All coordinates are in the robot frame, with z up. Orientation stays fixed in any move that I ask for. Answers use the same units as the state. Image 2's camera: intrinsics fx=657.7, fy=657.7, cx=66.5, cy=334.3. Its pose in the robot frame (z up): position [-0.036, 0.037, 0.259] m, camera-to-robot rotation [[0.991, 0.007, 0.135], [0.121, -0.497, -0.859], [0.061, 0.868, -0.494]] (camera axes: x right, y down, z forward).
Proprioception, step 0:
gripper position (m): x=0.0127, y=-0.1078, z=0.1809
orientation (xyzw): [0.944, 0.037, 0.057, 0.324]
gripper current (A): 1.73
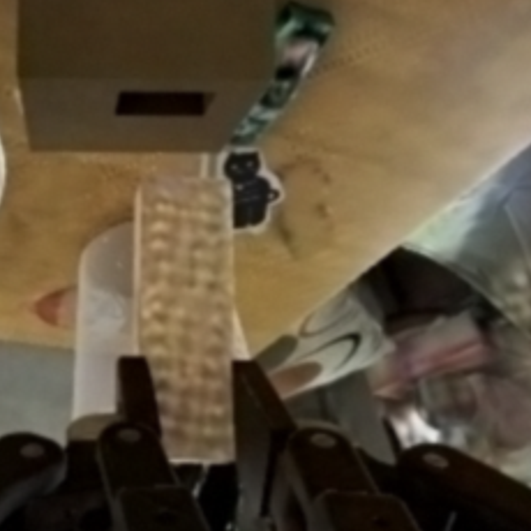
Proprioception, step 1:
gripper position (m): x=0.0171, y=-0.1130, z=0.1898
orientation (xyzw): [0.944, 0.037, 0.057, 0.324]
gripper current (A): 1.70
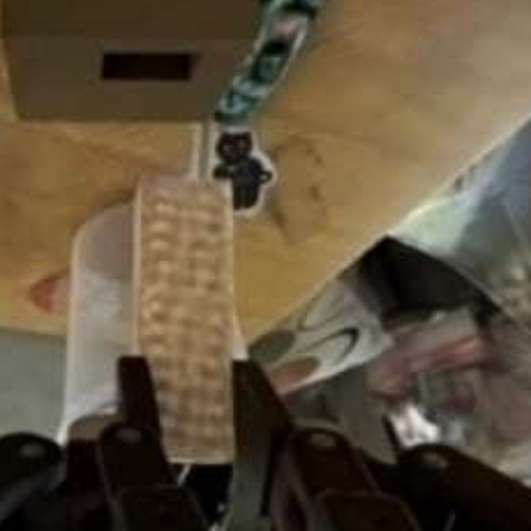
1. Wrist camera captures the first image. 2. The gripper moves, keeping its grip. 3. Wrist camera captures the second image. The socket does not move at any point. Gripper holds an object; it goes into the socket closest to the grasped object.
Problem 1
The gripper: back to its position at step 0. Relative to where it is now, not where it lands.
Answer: x=-0.0044, y=0.0052, z=-0.0089
